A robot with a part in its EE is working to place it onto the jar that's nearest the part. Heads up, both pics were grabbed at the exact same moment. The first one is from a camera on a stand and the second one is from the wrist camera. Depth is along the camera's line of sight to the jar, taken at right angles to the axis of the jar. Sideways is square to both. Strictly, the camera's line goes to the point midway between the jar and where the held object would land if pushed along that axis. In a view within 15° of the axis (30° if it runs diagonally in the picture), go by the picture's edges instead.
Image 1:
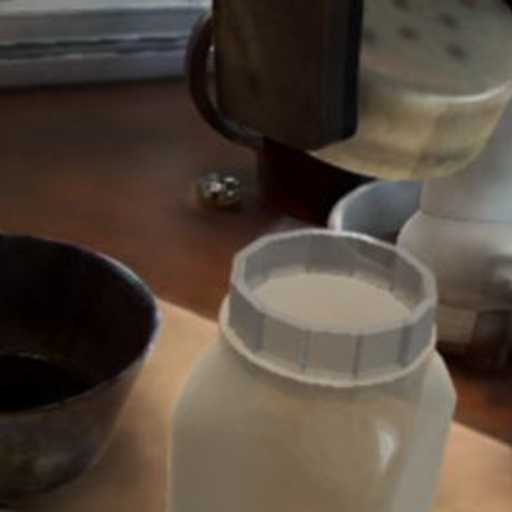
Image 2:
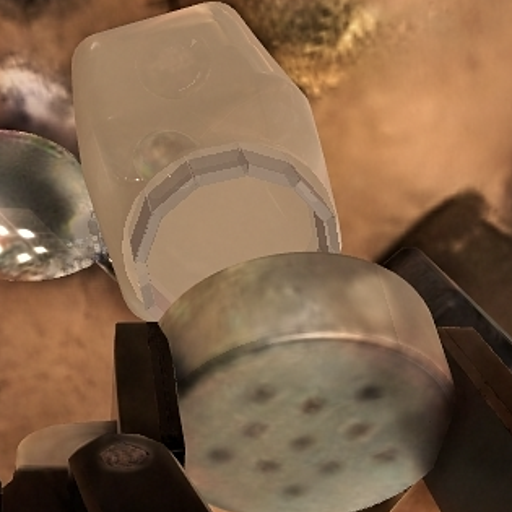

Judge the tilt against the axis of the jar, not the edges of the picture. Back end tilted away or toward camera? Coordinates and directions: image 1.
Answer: toward

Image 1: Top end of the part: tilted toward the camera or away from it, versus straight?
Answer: Toward

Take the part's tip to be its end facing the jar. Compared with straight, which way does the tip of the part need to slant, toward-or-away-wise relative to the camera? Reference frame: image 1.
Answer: Toward the camera

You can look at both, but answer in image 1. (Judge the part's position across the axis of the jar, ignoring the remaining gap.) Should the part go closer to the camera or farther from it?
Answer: Closer

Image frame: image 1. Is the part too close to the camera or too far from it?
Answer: Too far

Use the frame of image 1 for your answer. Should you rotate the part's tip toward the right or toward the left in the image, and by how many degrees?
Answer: Toward the right, 13°

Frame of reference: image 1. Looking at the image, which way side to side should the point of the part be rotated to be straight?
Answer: Right
